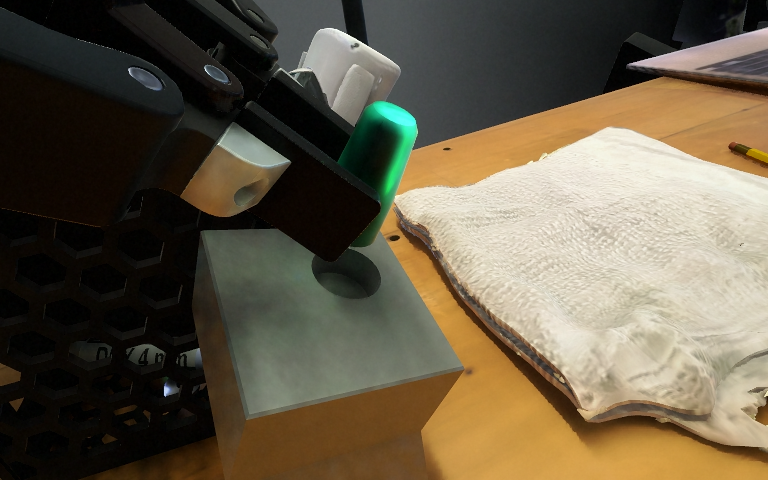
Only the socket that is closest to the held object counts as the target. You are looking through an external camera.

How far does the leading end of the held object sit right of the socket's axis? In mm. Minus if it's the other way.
-5
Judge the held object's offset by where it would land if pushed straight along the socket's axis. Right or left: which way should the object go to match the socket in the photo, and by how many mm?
Right, 5 mm
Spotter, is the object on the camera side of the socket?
Yes
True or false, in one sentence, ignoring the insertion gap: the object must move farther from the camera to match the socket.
True, it must move farther from the camera.
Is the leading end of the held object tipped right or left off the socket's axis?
left
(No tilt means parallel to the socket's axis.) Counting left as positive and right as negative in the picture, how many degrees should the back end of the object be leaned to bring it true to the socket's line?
4°
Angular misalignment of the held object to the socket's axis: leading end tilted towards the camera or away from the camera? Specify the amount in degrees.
towards, 1 degree
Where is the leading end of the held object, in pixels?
(346, 225)
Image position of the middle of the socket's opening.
(346, 271)
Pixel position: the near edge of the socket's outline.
(338, 295)
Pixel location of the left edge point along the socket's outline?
(312, 259)
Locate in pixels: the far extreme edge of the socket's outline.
(354, 250)
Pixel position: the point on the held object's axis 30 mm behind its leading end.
(390, 131)
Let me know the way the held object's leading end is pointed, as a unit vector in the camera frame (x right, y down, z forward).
[-0.39, 0.73, 0.56]
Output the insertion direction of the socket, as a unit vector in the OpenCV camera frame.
[-0.32, 0.75, 0.58]
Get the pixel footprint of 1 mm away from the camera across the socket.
2.2
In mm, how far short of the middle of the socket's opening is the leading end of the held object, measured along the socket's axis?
17 mm
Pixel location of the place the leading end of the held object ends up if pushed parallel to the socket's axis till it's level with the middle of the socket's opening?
(330, 269)
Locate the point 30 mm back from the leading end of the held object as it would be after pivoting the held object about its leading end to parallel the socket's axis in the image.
(380, 128)
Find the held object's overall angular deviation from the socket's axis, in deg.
5 degrees
